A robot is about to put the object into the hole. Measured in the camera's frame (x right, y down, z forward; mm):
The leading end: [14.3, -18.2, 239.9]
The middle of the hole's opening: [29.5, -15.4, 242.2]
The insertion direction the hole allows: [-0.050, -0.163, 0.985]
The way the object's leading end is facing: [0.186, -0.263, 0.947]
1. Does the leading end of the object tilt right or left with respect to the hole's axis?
right
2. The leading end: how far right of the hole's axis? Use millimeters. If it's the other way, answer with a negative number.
-15
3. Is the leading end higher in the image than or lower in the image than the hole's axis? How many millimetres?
higher, 3 mm
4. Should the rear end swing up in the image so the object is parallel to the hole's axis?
yes
